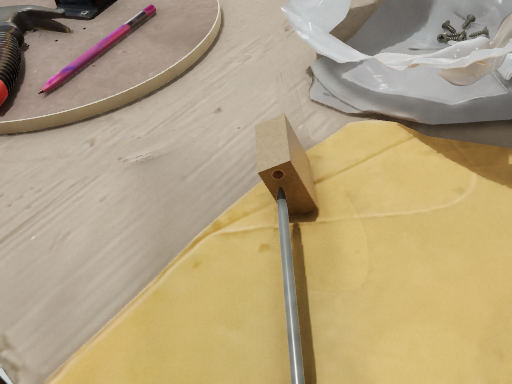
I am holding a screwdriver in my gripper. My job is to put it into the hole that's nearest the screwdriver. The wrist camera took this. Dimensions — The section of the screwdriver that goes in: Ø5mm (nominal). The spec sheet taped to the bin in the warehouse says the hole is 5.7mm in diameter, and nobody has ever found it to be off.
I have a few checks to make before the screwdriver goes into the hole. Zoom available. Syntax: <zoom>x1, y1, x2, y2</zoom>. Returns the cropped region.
<zoom>220, 150, 320, 250</zoom>
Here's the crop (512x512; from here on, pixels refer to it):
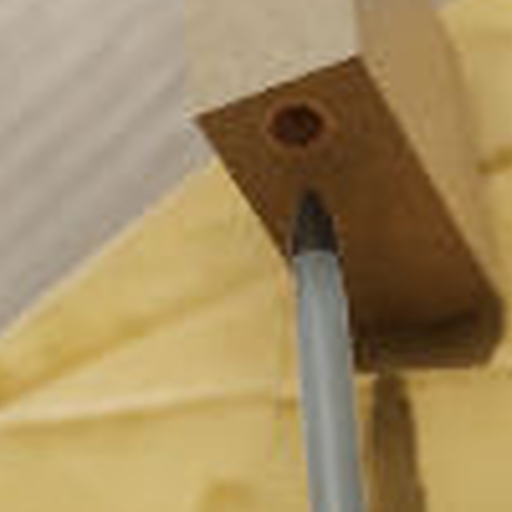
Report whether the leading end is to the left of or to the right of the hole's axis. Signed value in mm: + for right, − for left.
0.6
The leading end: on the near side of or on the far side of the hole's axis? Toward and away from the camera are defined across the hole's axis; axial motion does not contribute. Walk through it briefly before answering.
Leading end at (309, 191), hole at (297, 126)
Gap along the axis ≈ 1.5 mm
Pushed straight in, it lands at (308, 181)
Its miss has a component of 55.2 px to the far side
Scale that way ≈ 7.62 px/mm
Offset = 55.2 / 7.62 = 7.2 mm
Answer: far side
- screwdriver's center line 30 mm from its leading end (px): (330, 430)
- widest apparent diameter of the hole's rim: 59 px
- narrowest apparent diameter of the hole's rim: 44 px
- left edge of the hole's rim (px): (267, 129)
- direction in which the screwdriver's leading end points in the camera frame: [-0.03, -0.72, 0.69]
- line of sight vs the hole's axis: 42°
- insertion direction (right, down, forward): [-0.03, -0.69, 0.73]
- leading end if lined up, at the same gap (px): (298, 137)
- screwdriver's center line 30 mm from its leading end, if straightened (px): (330, 420)
